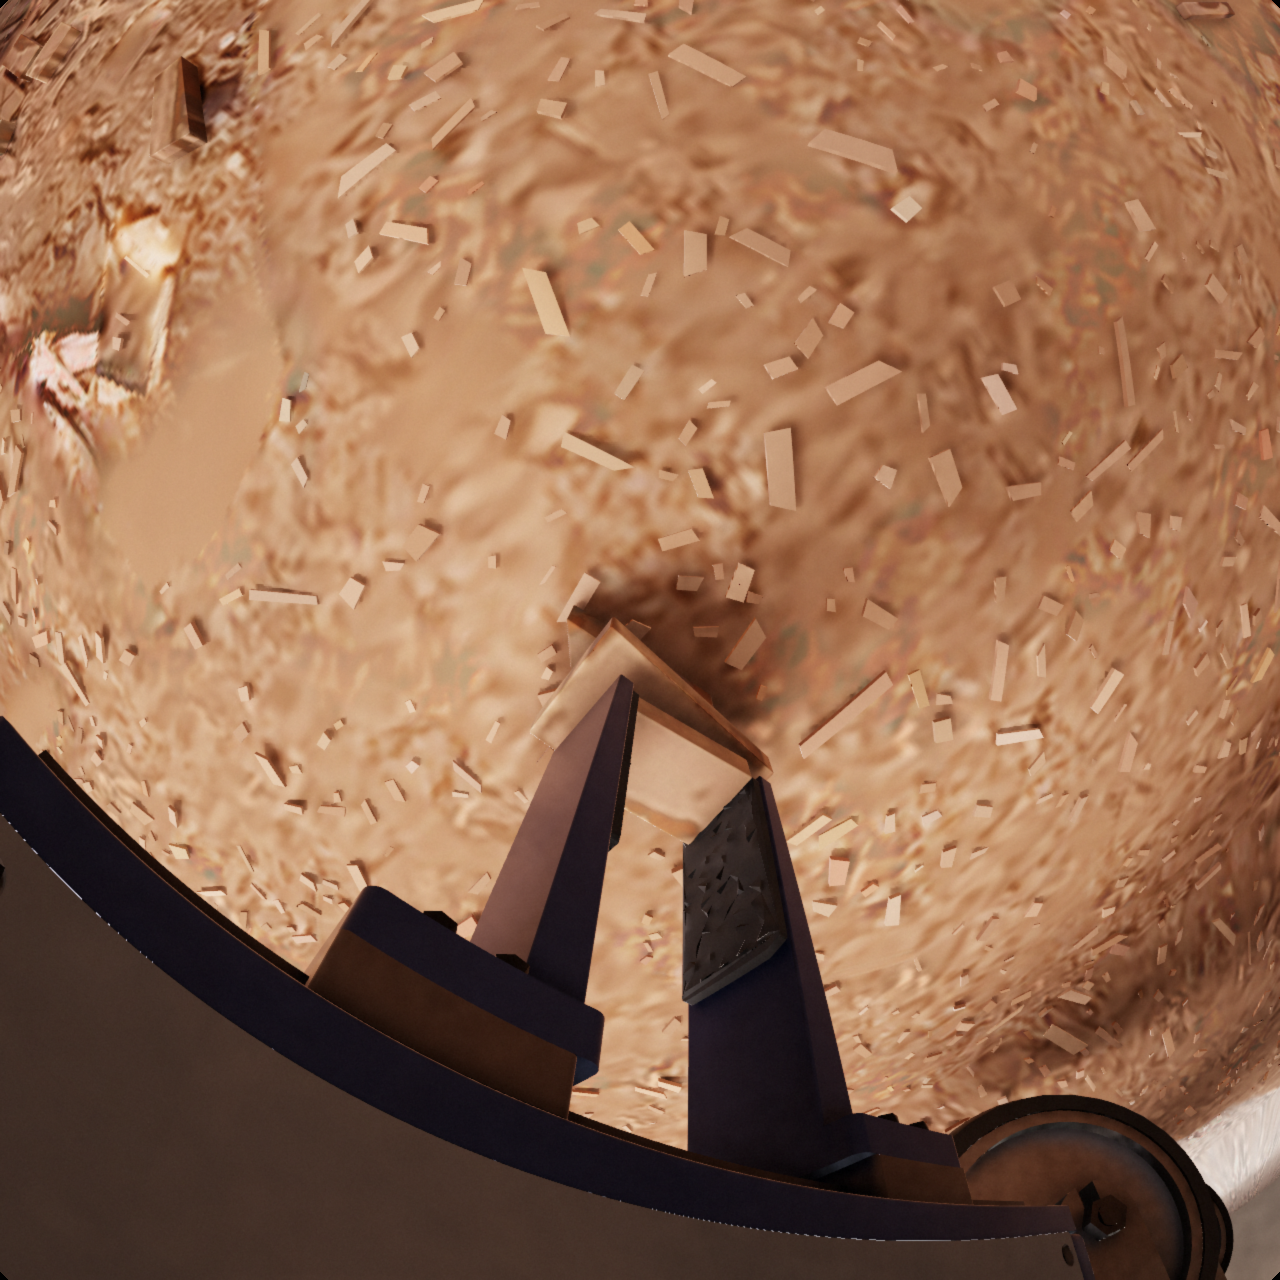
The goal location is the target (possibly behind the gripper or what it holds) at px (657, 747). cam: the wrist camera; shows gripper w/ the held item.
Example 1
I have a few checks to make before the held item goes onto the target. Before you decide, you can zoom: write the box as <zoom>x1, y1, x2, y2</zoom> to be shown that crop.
<zoom>460, 570, 860, 970</zoom>
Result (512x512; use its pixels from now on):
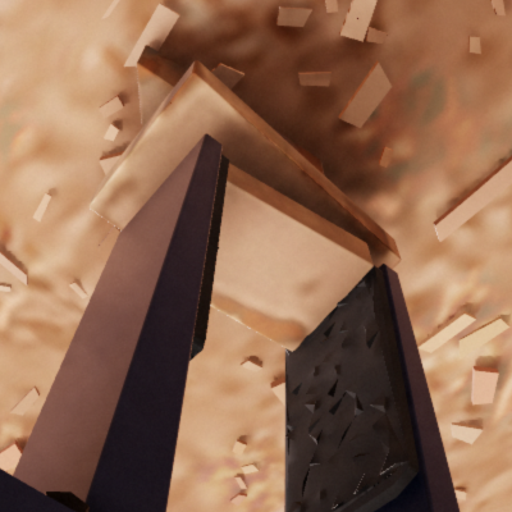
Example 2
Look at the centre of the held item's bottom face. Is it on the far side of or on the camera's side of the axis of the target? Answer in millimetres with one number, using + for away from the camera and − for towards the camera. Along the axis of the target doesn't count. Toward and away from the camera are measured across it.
2.6
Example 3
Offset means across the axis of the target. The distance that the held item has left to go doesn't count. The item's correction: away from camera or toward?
Toward the camera.
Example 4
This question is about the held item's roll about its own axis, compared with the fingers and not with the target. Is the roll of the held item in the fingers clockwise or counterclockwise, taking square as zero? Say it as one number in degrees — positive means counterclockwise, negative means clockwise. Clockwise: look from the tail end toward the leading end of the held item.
3.8
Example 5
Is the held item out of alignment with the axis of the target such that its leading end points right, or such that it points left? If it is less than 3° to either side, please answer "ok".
ok
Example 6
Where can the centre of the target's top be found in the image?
x=253, y=226
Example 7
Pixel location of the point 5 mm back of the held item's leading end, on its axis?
x=260, y=259
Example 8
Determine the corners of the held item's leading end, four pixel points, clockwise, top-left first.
x=221, y=151, x=368, y=243, x=293, y=330, x=150, y=247
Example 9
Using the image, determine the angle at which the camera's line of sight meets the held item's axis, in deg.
28.9
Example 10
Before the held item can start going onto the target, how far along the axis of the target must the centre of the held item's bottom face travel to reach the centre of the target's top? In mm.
2.9 mm
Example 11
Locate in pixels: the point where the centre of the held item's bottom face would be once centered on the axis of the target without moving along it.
x=253, y=234
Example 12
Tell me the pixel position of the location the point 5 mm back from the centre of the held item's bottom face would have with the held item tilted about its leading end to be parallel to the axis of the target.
x=259, y=259
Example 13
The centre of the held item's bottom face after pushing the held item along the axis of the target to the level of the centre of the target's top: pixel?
x=259, y=238
